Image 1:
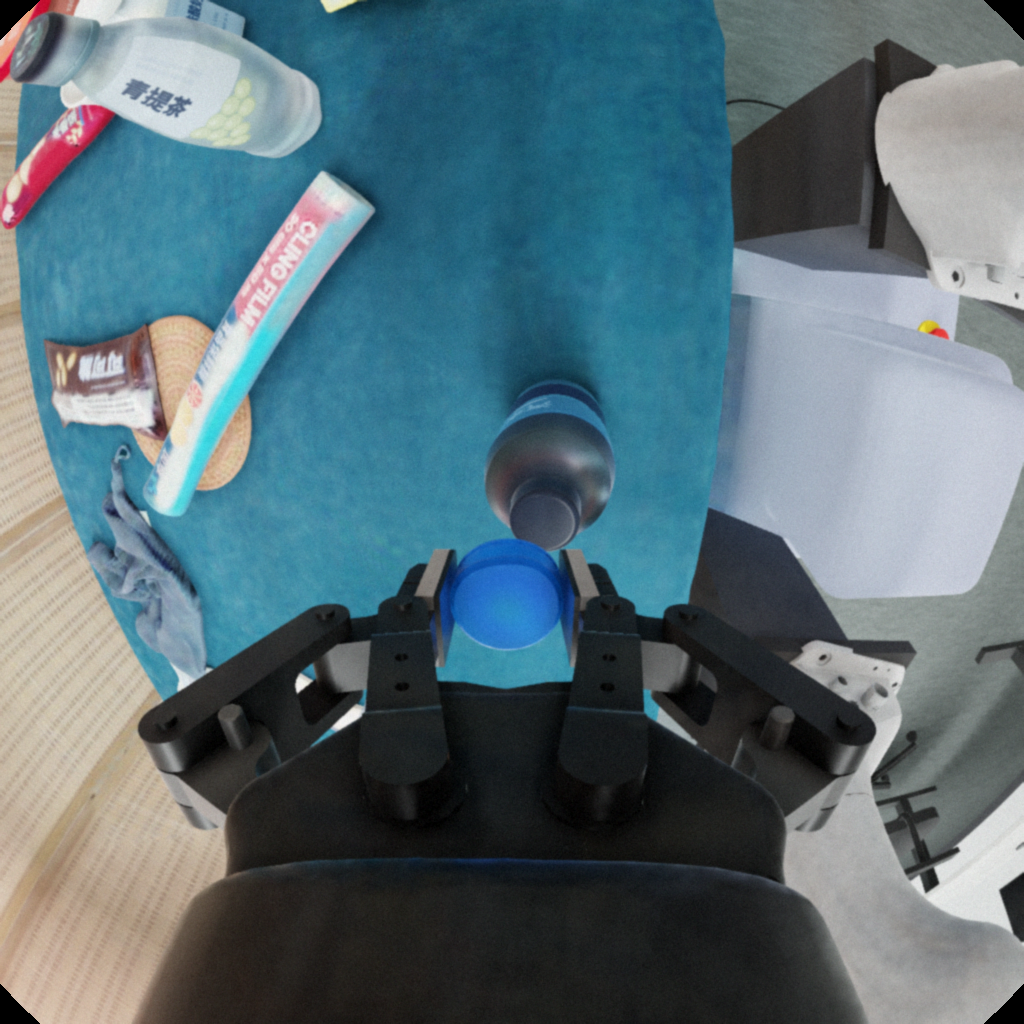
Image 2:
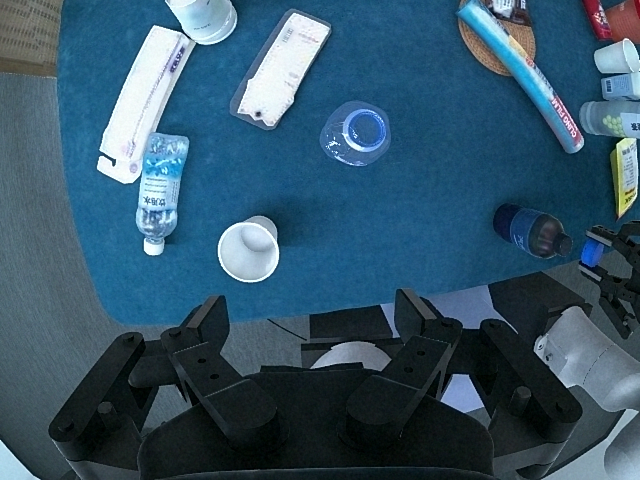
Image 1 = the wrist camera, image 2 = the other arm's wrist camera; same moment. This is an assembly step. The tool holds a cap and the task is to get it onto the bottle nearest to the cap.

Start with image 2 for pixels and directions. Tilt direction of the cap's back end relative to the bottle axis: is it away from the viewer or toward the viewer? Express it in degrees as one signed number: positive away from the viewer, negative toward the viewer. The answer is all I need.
11

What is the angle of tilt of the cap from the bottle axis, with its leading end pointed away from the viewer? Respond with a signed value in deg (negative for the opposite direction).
-11

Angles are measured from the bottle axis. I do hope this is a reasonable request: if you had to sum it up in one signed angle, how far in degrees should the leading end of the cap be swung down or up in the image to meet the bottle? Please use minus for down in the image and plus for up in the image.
-3°

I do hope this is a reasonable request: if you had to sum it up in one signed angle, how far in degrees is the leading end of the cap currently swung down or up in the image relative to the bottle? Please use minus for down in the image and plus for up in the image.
+3°

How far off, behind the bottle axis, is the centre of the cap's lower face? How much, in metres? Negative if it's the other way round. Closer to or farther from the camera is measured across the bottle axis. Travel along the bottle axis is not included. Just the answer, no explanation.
-0.0050

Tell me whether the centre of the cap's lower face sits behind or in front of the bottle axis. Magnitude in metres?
0.0050 m in front
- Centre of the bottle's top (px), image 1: (544, 523)
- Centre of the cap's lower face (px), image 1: (507, 584)
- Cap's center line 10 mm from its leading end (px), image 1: (507, 599)
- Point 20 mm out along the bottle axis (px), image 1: (541, 551)
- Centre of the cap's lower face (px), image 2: (588, 249)
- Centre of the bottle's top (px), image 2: (566, 246)
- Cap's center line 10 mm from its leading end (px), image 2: (594, 252)
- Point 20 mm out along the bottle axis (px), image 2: (577, 251)
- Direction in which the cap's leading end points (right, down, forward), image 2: [-0.22, -0.38, 0.90]
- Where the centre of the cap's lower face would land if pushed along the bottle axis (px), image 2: (567, 239)
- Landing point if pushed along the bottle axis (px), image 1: (519, 526)

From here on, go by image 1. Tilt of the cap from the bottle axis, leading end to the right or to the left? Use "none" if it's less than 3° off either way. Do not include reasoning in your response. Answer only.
Left

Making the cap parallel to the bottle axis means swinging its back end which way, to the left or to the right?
Left

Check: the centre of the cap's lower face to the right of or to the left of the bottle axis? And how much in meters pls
0.0095 m left
